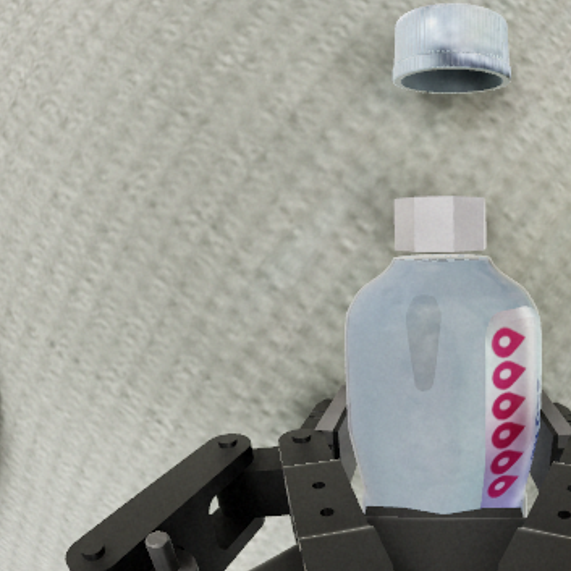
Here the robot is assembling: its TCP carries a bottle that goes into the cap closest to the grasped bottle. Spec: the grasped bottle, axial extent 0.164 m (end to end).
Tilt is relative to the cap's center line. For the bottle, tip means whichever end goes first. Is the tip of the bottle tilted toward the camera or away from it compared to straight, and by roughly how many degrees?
Away from the camera, 3°
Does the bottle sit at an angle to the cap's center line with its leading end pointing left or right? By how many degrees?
0°
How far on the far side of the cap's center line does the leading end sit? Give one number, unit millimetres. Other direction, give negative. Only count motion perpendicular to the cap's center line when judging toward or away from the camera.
4.0
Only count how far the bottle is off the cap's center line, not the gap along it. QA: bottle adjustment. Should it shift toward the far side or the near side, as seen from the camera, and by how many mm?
Near side, 4.0 mm
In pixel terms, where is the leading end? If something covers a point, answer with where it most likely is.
(441, 198)
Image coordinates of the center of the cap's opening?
(451, 81)
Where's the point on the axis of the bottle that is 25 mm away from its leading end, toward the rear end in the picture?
(441, 289)
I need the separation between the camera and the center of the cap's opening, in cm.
12.6 cm
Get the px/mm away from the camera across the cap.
0.8
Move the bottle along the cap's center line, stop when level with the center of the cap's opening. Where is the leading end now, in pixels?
(440, 84)
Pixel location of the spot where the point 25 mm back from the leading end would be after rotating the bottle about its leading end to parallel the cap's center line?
(441, 288)
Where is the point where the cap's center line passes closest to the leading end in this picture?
(452, 198)
